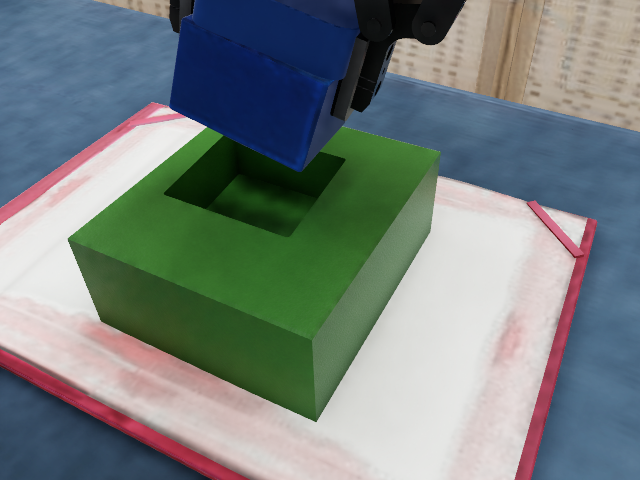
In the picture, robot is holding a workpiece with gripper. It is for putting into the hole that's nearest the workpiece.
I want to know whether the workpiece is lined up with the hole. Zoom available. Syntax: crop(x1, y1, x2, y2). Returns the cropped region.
crop(90, 0, 450, 360)
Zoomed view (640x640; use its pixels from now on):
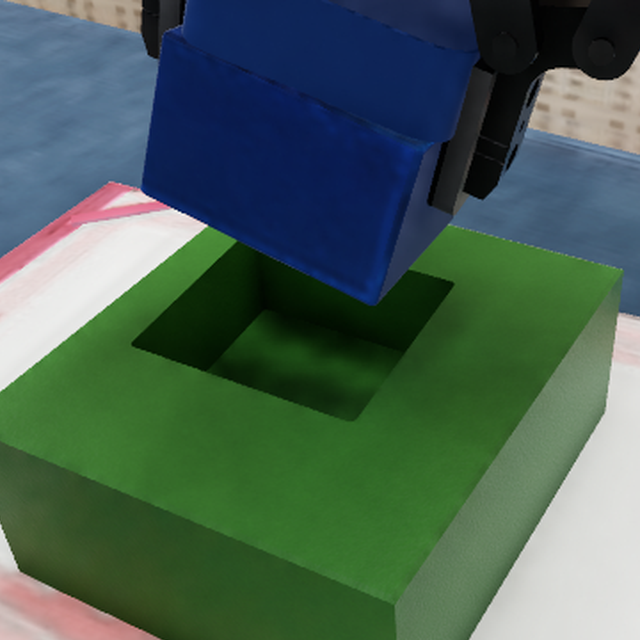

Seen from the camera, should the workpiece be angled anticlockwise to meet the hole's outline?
No

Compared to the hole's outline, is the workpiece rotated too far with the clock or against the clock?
against

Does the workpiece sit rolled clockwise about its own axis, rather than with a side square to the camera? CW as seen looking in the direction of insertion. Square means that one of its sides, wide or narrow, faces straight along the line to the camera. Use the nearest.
Yes

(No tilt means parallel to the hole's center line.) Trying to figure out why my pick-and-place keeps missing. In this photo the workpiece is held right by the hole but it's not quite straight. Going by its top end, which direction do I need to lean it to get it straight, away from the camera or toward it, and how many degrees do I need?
Toward the camera, 2°

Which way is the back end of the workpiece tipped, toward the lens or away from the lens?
Away from the lens

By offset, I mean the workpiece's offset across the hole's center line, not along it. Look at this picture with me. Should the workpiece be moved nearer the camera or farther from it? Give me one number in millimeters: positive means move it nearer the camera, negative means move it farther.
+2.2 mm

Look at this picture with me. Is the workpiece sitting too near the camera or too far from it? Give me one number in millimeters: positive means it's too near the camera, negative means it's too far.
-2.2 mm

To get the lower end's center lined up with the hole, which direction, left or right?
Left

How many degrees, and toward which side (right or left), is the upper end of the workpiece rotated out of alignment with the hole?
18° to the right
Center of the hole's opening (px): (297, 312)
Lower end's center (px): (306, 208)
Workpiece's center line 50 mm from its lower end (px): (356, 6)
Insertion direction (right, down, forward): [0.02, 0.74, 0.67]
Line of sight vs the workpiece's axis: 64 degrees
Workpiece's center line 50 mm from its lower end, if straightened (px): (285, 3)
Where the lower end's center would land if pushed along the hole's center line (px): (315, 306)
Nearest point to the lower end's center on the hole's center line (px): (286, 214)
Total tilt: 18 degrees
